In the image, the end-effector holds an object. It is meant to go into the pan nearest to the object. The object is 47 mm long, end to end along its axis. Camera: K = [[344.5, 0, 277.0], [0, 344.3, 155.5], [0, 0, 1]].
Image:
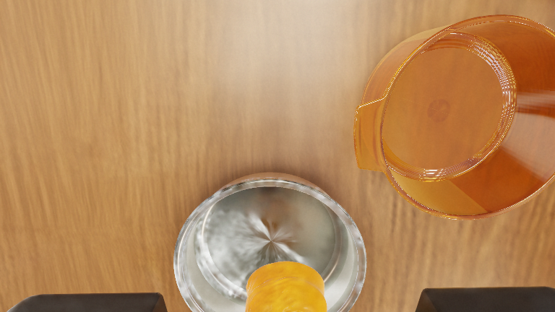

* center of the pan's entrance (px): (270, 269)
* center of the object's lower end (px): (285, 286)
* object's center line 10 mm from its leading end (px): (285, 304)
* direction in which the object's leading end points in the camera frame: [0.00, -0.52, 0.85]
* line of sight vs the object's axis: 52°
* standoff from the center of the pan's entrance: 6.1 mm
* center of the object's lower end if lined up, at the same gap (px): (269, 277)
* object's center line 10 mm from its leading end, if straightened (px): (285, 300)
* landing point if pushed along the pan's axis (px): (285, 278)
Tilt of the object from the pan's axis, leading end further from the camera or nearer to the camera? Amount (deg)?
15° nearer
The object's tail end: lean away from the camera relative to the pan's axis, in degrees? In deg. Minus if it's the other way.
15
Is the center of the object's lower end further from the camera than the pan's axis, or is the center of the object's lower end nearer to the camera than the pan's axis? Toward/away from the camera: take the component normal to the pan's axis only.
further
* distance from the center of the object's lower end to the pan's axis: 9.1 mm
